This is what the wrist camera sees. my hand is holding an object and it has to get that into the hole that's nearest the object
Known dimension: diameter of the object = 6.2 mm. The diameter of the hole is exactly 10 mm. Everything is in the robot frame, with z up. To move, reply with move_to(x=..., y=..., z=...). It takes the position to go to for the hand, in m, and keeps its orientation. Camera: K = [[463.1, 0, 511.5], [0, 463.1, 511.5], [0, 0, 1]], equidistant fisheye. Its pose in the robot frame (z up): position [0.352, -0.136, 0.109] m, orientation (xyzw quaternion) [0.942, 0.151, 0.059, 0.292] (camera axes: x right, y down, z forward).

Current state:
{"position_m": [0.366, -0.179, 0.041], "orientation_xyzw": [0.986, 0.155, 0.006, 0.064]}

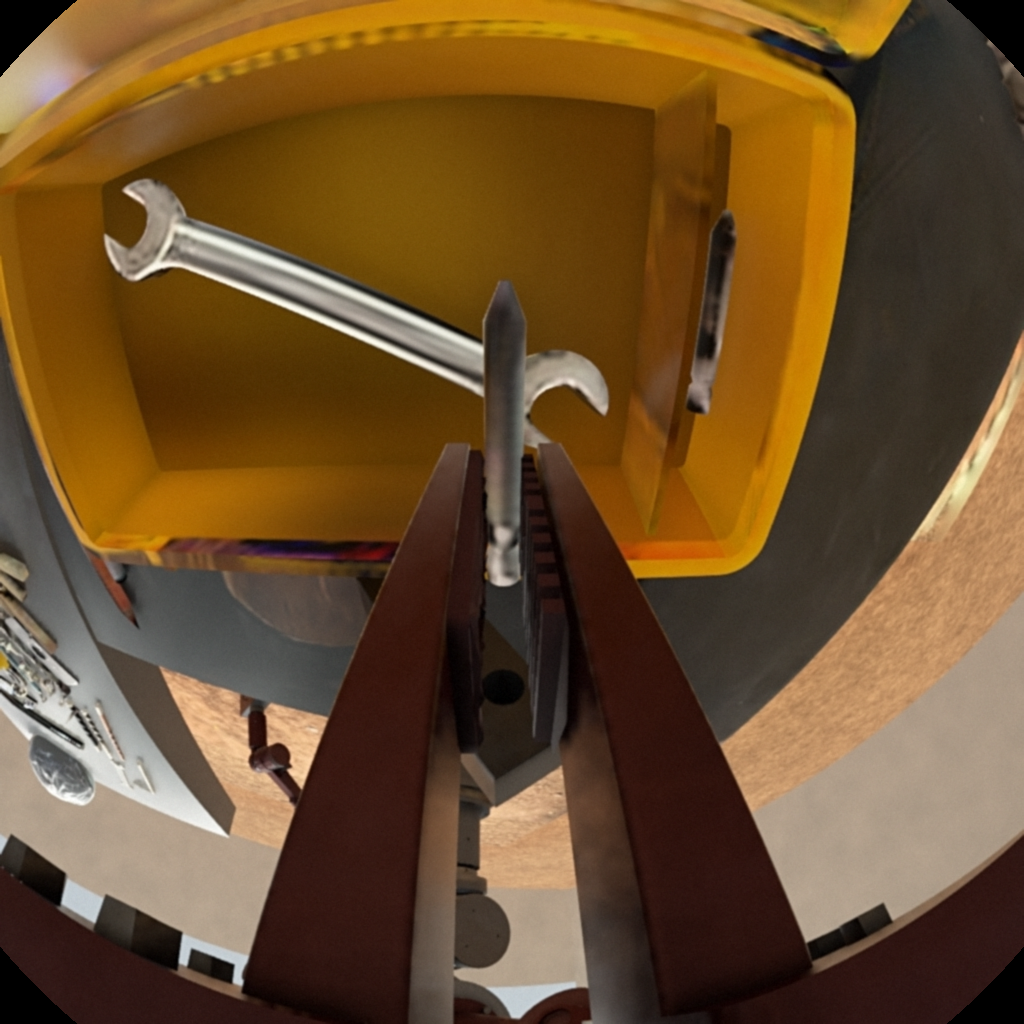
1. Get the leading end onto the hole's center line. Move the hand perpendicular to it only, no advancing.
move_to(x=0.366, y=-0.179, z=0.046)
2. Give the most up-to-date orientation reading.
[0.986, 0.155, 0.006, 0.064]
